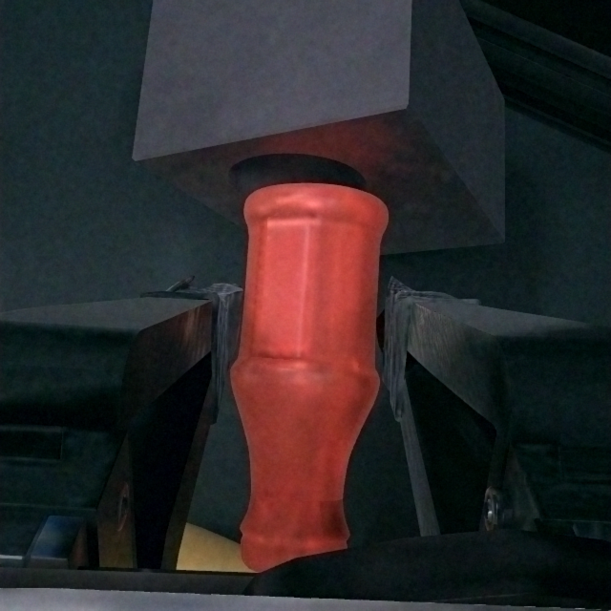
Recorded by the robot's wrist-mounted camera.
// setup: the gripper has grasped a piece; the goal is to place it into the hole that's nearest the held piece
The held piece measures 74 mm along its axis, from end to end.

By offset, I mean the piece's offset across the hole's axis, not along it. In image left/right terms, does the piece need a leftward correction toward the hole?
Yes
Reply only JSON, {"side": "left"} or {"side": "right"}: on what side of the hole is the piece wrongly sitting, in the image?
{"side": "right"}
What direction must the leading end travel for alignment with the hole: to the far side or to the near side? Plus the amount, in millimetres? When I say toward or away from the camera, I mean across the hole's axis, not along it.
11.0 mm to the far side
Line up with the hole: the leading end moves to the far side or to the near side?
far side
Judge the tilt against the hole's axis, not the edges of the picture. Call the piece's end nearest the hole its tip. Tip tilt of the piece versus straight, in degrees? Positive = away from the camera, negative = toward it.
-6°
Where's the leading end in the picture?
[316, 202]
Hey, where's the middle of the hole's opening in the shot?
[297, 183]
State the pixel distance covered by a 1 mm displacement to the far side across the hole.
1.8
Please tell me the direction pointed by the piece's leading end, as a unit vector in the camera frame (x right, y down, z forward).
[0.06, -0.99, 0.15]
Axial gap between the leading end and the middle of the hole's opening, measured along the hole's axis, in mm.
8.8 mm
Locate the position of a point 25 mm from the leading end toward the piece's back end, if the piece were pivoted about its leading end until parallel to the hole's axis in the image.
[309, 317]
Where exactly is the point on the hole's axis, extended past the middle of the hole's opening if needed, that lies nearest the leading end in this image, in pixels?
[294, 219]
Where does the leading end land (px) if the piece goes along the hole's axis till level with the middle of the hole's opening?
[319, 163]
